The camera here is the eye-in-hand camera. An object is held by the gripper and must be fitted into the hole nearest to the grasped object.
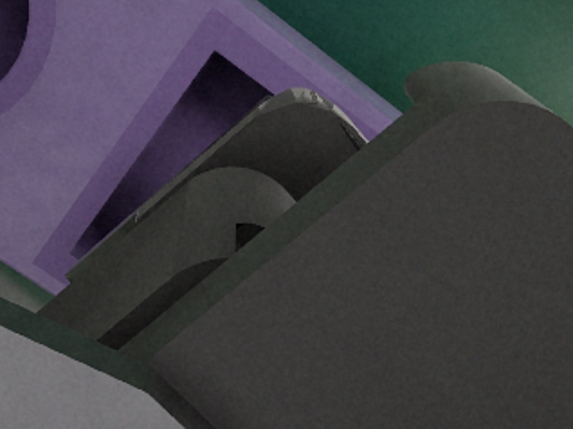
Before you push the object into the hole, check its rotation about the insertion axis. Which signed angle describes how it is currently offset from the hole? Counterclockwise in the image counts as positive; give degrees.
-12°

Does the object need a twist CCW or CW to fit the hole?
It needs a 12° twist CCW.

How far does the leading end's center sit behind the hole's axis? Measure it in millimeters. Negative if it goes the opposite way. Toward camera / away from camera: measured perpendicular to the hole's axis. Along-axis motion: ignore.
3

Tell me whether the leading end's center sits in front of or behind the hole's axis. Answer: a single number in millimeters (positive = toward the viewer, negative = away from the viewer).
-3
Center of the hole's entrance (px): [222, 214]
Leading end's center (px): [237, 260]
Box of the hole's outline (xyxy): [68, 49, 380, 361]
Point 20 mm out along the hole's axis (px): [218, 242]
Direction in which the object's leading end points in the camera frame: [-0.04, -0.37, 0.93]
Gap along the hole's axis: 21 mm
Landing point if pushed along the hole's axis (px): [240, 229]
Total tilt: 2°
